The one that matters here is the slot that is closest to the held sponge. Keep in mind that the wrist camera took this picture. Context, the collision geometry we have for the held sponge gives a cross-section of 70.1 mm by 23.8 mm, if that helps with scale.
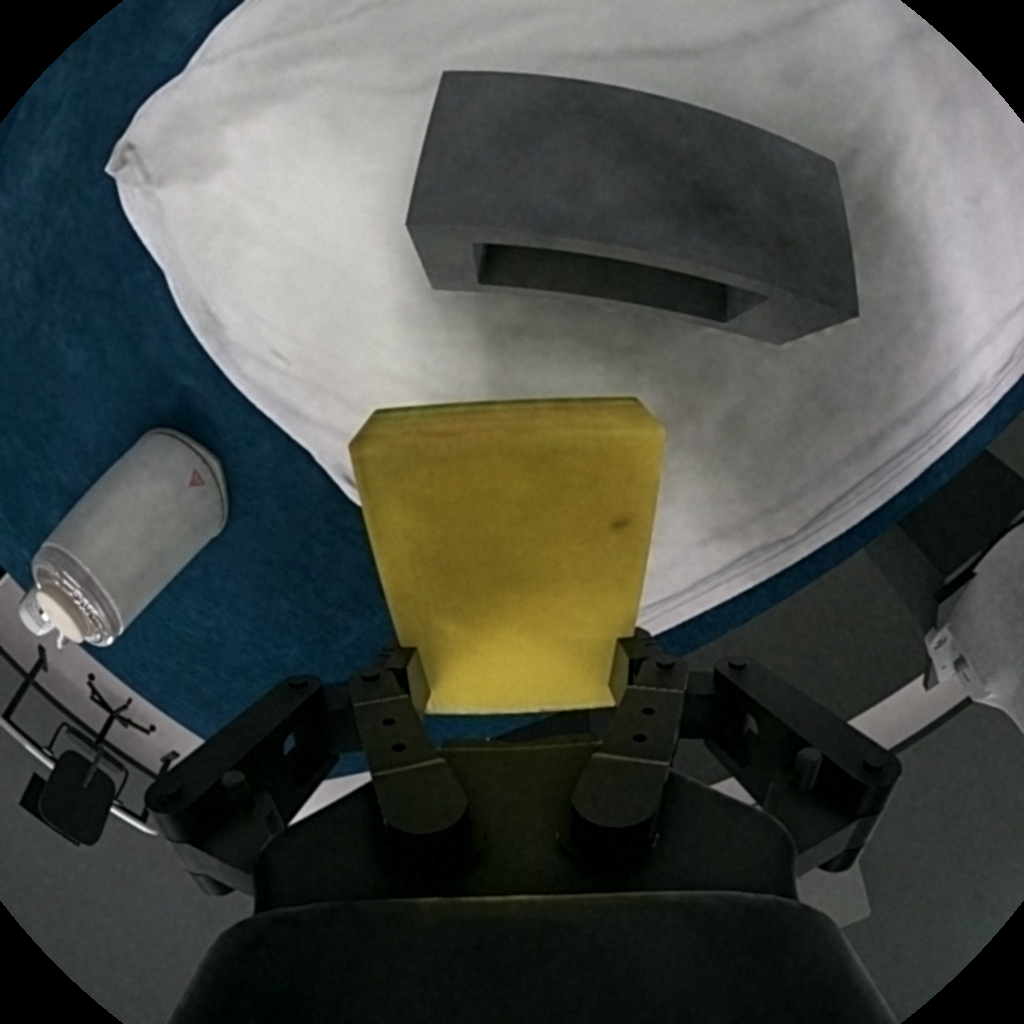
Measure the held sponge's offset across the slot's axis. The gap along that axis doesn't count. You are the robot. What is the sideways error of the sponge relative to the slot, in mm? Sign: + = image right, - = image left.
-24.8 mm

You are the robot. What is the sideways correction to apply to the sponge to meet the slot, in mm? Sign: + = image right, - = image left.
+24.8 mm

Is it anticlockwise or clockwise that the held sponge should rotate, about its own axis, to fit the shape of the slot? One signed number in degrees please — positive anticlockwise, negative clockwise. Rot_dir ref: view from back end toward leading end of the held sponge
1

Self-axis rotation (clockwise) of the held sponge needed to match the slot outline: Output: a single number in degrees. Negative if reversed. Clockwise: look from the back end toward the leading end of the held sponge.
-1

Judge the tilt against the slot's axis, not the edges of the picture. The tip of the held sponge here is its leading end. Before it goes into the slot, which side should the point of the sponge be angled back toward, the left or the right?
It should be angled back toward the right.

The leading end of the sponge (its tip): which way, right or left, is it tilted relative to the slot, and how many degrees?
Left, 5°

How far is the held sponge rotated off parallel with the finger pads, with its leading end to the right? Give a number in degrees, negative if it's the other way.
0

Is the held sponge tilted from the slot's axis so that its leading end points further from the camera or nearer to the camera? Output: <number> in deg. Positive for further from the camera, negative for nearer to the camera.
-26

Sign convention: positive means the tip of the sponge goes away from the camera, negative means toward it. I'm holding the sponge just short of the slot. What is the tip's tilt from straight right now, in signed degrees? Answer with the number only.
-26

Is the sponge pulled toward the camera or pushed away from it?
pulled

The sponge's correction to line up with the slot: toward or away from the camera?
Away

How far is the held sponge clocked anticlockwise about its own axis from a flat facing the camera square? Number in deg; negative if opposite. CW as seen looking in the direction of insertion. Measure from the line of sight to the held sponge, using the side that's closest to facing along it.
1

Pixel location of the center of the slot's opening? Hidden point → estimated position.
(620, 282)

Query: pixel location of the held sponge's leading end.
(505, 413)

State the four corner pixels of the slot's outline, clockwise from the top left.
(471, 242), (771, 297), (725, 323), (477, 284)

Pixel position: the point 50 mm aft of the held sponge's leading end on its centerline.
(514, 579)

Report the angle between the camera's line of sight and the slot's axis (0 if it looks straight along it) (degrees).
66°

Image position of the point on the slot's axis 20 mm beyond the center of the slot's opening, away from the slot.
(616, 357)

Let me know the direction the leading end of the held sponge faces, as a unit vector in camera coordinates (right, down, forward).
[-0.04, -0.85, -0.53]

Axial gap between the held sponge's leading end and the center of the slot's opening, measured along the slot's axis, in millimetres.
36.6 mm

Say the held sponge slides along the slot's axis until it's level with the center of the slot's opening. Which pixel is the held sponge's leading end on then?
(520, 269)
